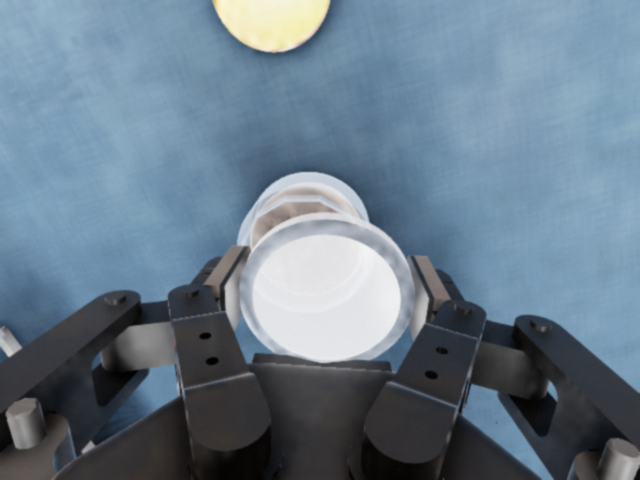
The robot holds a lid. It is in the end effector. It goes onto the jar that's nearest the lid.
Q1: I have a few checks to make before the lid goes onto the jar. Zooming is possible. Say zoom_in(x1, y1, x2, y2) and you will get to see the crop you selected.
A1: zoom_in(200, 160, 480, 440)
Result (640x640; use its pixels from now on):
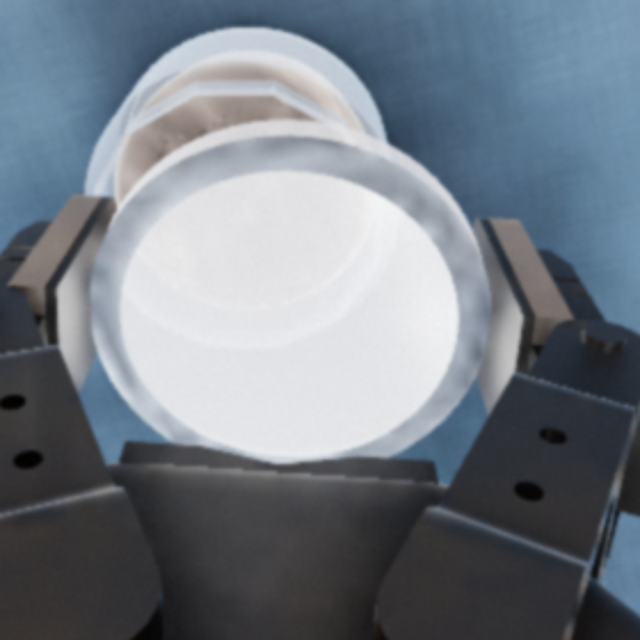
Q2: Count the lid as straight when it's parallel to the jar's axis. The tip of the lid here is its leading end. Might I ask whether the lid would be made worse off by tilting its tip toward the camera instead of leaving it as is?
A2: Yes
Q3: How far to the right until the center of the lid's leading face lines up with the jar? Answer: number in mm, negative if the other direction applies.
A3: -10.2
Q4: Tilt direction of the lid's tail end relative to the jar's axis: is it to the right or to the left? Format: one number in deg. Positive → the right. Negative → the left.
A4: 0
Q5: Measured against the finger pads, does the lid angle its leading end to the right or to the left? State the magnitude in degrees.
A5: 0°
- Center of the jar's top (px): (238, 225)
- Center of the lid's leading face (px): (289, 300)
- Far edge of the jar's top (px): (224, 350)
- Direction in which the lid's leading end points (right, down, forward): [0.05, -0.42, 0.91]
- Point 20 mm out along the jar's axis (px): (228, 277)
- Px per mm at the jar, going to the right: 5.4
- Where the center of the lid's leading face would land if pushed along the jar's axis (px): (293, 228)
